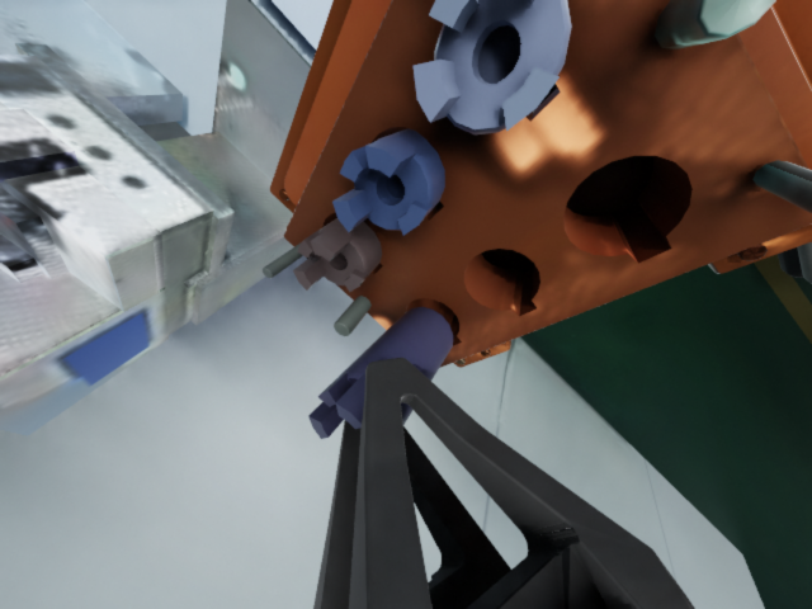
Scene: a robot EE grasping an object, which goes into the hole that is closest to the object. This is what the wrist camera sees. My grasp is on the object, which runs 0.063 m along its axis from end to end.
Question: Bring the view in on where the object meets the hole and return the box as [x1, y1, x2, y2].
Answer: [270, 200, 570, 500]
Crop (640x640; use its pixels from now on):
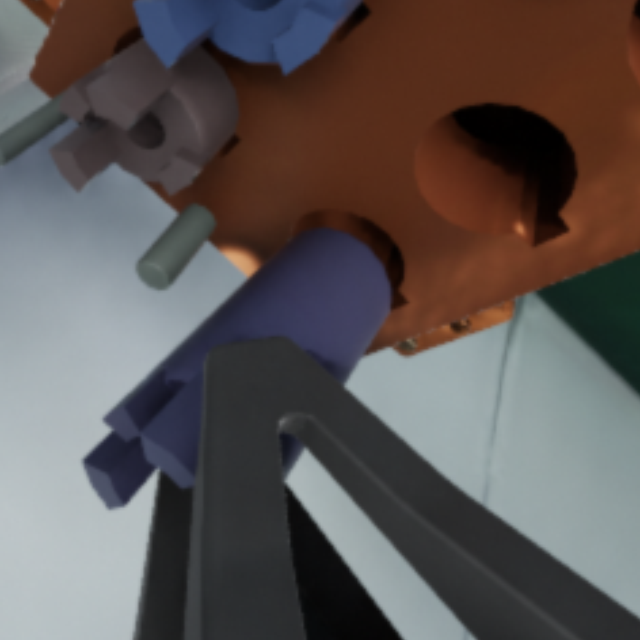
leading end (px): (333,280)
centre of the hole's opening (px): (350,263)
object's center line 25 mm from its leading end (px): (279,346)
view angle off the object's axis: 42 degrees
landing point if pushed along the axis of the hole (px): (343,258)
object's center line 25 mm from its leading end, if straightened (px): (293,365)
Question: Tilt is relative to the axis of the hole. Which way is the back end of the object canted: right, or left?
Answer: It's canted left.
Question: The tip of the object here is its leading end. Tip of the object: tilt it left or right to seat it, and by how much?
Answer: Left by 9°
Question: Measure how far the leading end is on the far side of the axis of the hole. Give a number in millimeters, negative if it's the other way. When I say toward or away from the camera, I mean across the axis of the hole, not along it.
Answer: -0.5
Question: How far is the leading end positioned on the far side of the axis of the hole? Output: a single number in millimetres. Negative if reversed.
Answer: -0.5
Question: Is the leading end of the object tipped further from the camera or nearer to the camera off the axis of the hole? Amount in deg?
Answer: further, 7 degrees
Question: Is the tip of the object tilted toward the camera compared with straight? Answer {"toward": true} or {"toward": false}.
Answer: {"toward": false}
